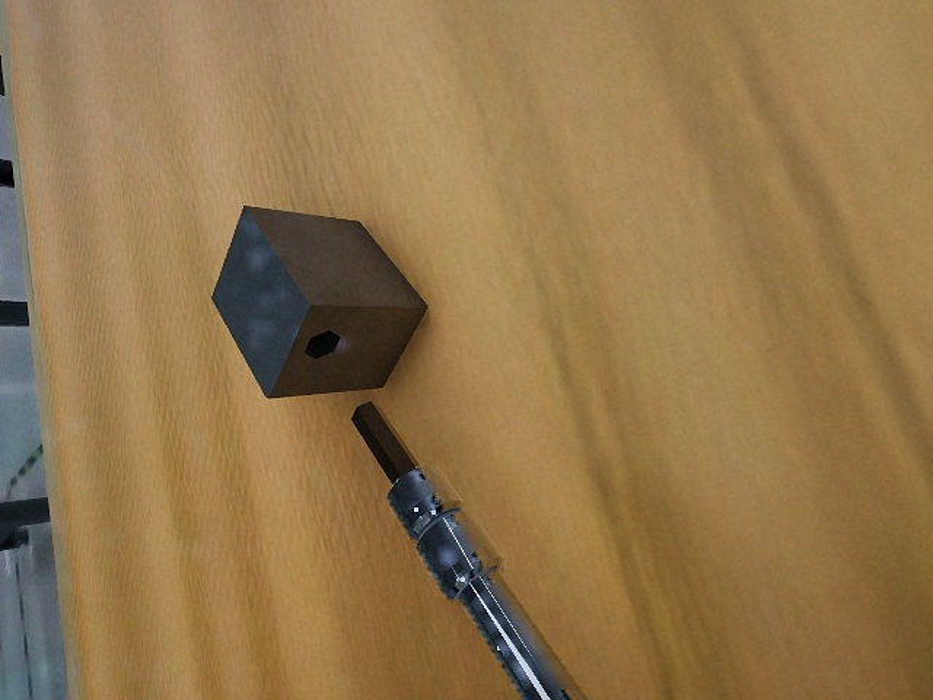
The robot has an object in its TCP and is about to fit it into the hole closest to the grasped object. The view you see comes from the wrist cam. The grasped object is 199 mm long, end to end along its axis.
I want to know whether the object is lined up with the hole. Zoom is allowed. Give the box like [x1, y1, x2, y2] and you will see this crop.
[200, 330, 440, 570]
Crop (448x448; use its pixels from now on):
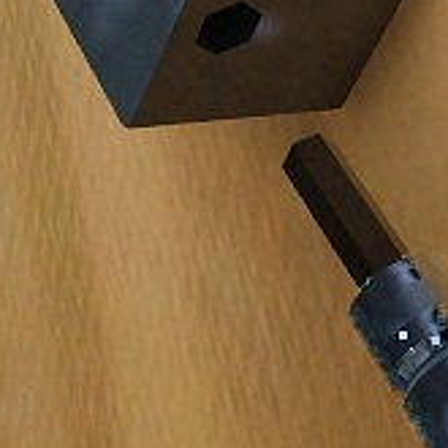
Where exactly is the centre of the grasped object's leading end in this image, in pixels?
[305, 150]
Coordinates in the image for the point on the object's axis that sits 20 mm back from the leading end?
[386, 273]
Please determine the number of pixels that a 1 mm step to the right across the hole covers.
8.0
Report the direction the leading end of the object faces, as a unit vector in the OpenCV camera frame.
[-0.54, -0.63, 0.56]
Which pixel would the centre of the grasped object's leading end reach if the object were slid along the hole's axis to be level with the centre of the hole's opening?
[232, 38]
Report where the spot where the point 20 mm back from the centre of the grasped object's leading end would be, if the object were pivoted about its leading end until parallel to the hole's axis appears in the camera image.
[388, 279]
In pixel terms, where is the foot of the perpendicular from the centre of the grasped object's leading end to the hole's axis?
[302, 141]
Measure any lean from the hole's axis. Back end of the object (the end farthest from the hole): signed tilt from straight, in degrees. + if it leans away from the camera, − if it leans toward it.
-4°
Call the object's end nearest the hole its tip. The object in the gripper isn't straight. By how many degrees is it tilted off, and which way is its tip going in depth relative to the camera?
4°, tip away from the camera
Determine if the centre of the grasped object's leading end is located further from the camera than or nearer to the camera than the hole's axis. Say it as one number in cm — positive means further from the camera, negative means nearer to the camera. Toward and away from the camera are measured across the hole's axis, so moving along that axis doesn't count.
0.21
